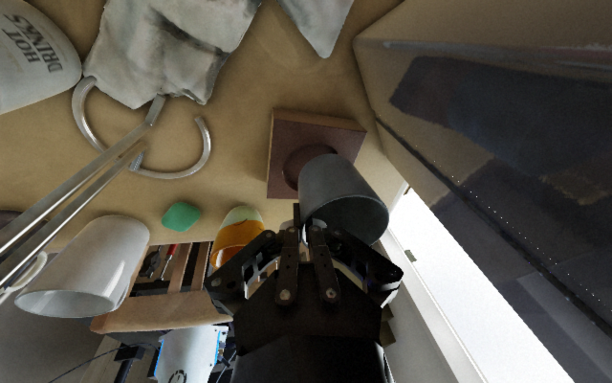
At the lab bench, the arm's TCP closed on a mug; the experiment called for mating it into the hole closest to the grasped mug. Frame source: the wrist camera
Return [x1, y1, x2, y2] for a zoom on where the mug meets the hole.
[220, 70, 380, 230]
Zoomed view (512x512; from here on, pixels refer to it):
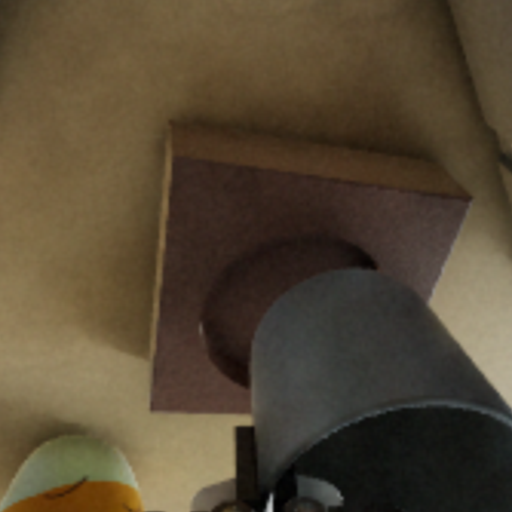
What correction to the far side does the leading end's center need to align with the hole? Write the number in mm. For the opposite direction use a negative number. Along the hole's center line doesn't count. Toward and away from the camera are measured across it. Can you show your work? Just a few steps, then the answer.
Leading end at (342,351), hole at (296,322)
Gap along the axis ≈ 21.5 mm
Pushed straight in, it lands at (330,322)
Its miss has a component of 13.1 px to the far side
Scale that way ≈ 1.79 px/mm
Offset = 13.1 / 1.79 = 7.3 mm
Answer: -7.3
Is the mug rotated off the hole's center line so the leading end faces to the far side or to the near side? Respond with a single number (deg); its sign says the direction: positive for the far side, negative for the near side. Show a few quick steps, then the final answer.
If it were straight, the mug would be seen about 41° from end-on
It's seen about 36° from end-on
Its tail end leans 41 - 36 = 5° to the near side, so its leading end points to the far side
Answer: 5
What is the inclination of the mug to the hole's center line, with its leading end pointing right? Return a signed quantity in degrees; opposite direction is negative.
2
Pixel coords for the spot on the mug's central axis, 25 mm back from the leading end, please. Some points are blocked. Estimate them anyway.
(355,387)
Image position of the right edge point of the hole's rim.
(388,286)
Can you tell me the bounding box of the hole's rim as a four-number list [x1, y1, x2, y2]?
[200, 233, 390, 394]
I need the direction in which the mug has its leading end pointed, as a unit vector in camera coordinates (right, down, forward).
[-0.11, -0.60, 0.79]
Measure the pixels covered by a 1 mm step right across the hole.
2.3
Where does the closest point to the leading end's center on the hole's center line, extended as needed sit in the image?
(307,351)
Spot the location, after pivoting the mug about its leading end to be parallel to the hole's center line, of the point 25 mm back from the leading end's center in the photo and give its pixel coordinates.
(358,390)
